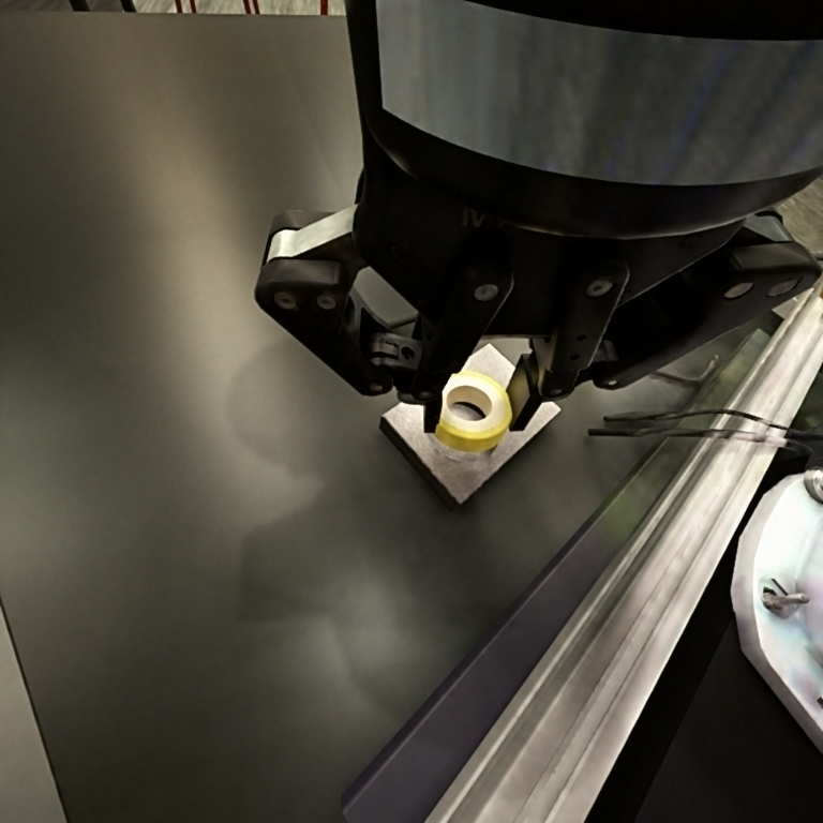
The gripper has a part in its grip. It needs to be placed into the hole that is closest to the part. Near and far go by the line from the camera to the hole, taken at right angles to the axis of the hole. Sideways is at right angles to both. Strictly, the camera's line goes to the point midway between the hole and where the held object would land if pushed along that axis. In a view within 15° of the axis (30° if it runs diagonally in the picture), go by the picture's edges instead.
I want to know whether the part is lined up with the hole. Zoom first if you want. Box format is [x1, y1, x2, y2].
[390, 380, 550, 540]
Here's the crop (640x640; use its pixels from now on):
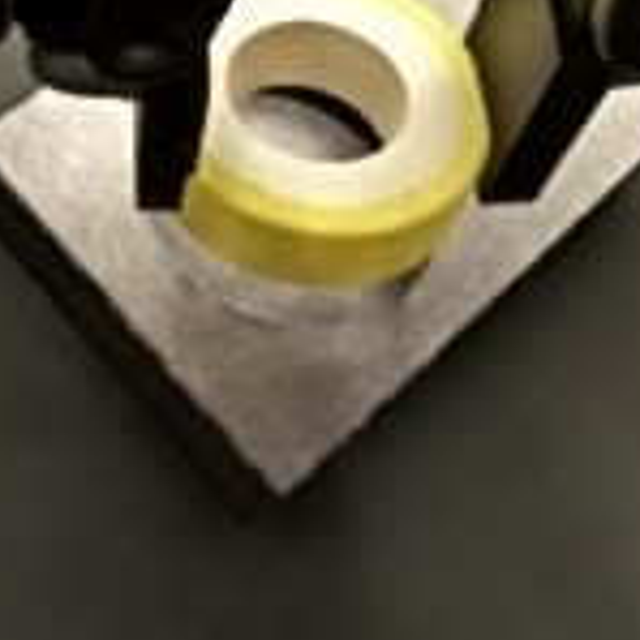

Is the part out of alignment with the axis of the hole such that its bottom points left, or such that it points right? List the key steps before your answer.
Bottom at [301, 152]
10 mm back along its center line: [313, 111]
If it were straight, that would be at [324, 115]
The difference has a component of 11.8 px left
At about 8.05 px/mm, that's 11.8 / 8.05 = 1.5 mm
Its rear end leans asin(1.5 / 10) = 9° that way, so its bottom points right
Final answer: right

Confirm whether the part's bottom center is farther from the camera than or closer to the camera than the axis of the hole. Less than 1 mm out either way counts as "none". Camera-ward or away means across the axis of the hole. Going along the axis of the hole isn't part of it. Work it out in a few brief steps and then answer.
Bottom at [301, 152], hole at [287, 186]
Gap along the axis ≈ 16.0 mm
Pushed straight in, it lands at [267, 203]
Its miss has a component of 24.7 px closer to the camera
Scale that way ≈ 6.01 px/mm
Offset = 24.7 / 6.01 = 4.1 mm
Final answer: closer
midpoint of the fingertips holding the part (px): [322, 124]
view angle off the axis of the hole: 31°
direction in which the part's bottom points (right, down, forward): [-0.02, 0.53, 0.85]
